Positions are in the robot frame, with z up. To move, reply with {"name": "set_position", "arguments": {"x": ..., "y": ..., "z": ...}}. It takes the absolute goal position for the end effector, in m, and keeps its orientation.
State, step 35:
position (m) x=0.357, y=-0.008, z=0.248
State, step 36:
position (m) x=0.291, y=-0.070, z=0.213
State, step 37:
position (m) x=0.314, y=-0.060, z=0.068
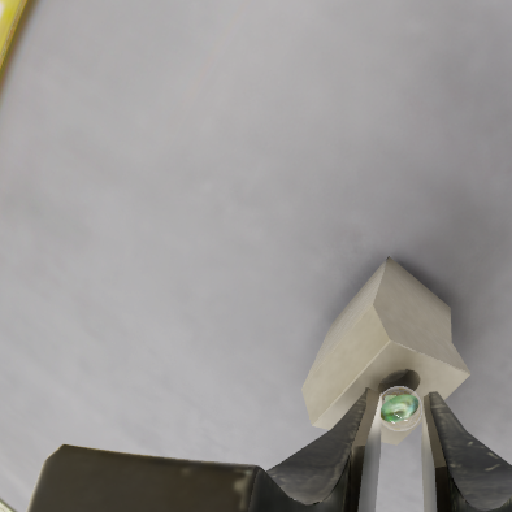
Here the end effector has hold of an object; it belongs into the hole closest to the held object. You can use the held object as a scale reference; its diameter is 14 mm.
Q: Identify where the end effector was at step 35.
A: x=0.357, y=-0.008, z=0.248

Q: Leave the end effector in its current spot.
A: {"name": "set_position", "arguments": {"x": 0.314, "y": -0.060, "z": 0.068}}
